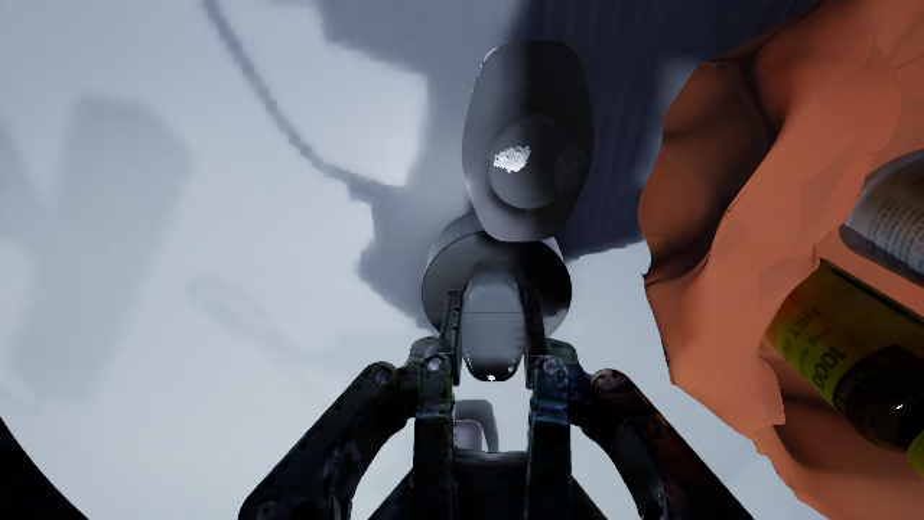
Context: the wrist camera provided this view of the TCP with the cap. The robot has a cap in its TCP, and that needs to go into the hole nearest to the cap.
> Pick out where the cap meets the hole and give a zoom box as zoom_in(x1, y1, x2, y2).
zoom_in(430, 230, 590, 390)
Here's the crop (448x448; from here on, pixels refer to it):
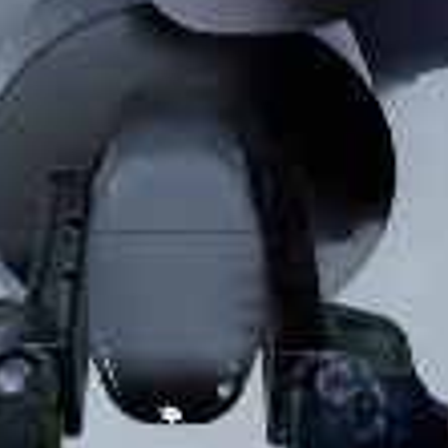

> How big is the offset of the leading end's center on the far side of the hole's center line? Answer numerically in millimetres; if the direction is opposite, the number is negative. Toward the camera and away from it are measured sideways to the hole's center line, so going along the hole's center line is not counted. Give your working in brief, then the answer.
Leading end at (173, 242), hole at (183, 192)
Gap along the axis ≈ 9.7 mm
Pushed straight in, it lands at (171, 210)
Its miss has a component of 16.6 px further from the camera
Scale that way ≈ 4.51 px/mm
Offset = 16.6 / 4.51 = 3.7 mm
Answer: 3.7

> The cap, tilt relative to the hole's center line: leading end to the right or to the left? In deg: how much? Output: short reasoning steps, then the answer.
Leading end at (173, 242)
20 mm back along its center line: (174, 287)
If it were straight, that would be at (176, 319)
The difference has a component of 0.4 px to the left
At about 6.36 px/mm, that's 0.4 / 6.36 = 0.1 mm
Its rear end leans asin(0.1 / 20) = 0° that way
Answer: 0°

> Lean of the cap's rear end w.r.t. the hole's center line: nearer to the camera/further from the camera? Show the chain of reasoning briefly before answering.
Leading end at (173, 242)
20 mm back along its center line: (174, 287)
If it were straight, that would be at (176, 319)
The difference has a component of 28.1 px nearer to the camera
At about 4.93 px/mm, that's 28.1 / 4.93 = 5.7 mm
Its rear end leans asin(5.7 / 20) = 17° that way, so its leading end points further from the camera
Answer: Nearer
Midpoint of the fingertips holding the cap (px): (174, 213)
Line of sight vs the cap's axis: 21°
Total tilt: 17°
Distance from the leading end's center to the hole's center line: 4.3 mm
